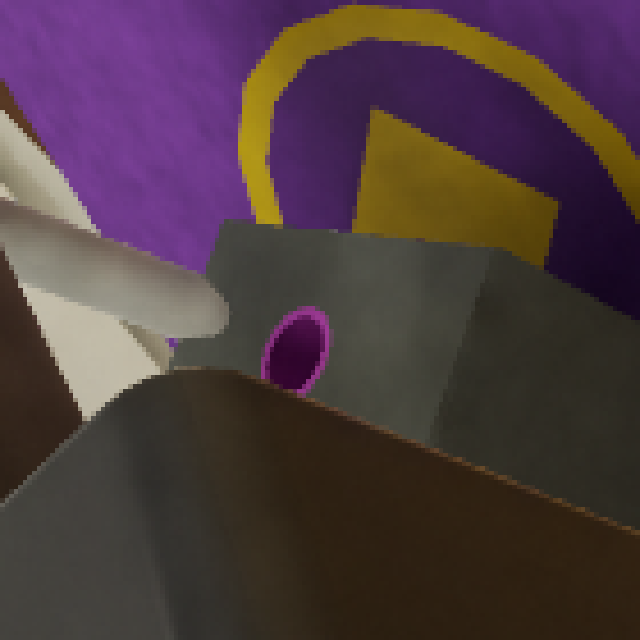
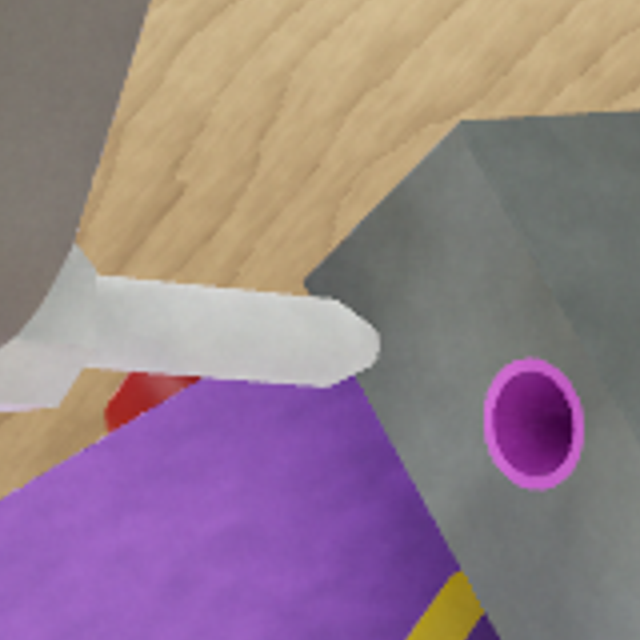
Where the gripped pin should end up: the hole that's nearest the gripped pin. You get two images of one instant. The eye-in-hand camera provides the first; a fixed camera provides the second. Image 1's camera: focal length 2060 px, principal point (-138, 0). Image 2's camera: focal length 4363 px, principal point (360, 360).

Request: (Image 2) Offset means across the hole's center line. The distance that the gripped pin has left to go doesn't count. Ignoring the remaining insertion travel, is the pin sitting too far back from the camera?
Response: Yes.
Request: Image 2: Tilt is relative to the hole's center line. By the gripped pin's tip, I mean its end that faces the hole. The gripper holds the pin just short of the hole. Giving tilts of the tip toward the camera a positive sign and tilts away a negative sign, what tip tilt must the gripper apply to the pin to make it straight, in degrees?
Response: +2°
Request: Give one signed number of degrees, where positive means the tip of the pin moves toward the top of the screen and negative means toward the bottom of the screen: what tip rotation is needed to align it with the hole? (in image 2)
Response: 8
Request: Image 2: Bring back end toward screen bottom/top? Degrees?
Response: Toward screen bottom, 8°
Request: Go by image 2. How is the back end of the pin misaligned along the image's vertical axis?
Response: Tilted up
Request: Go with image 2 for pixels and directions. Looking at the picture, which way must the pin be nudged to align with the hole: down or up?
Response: Down
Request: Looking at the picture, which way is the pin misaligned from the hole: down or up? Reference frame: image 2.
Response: Up
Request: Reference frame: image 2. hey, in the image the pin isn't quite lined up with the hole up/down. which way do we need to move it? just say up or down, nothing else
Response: down
